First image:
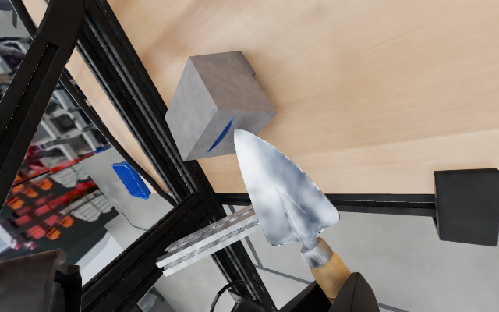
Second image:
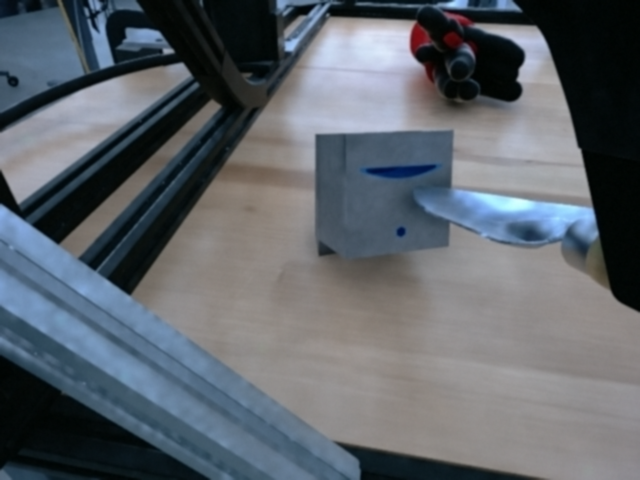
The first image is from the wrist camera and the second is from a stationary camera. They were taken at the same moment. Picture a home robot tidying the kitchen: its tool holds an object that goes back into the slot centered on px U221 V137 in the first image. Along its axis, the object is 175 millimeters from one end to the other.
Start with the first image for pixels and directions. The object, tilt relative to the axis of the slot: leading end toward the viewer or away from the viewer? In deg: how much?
4 degrees toward
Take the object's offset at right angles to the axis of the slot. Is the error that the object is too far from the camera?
No
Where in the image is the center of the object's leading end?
x=234, y=129
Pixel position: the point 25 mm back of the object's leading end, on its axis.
x=257, y=161
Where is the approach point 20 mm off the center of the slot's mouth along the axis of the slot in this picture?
x=235, y=164
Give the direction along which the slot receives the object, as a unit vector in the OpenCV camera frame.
[-0.47, -0.83, 0.30]
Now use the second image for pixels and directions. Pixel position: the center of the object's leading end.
x=418, y=186
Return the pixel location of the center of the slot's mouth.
x=401, y=172
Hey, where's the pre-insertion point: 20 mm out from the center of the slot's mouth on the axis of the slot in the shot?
x=428, y=176
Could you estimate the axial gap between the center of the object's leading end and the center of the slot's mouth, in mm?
0
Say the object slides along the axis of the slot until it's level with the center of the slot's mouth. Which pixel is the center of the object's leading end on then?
x=418, y=186
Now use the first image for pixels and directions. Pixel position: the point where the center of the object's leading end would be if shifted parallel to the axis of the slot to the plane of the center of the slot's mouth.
x=234, y=129
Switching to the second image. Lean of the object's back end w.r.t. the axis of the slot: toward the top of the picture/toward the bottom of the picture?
Down
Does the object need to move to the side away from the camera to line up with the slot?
No
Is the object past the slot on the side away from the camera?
Yes
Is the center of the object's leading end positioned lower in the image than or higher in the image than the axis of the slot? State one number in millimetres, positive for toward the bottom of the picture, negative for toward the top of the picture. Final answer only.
5
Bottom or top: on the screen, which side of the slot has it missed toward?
bottom
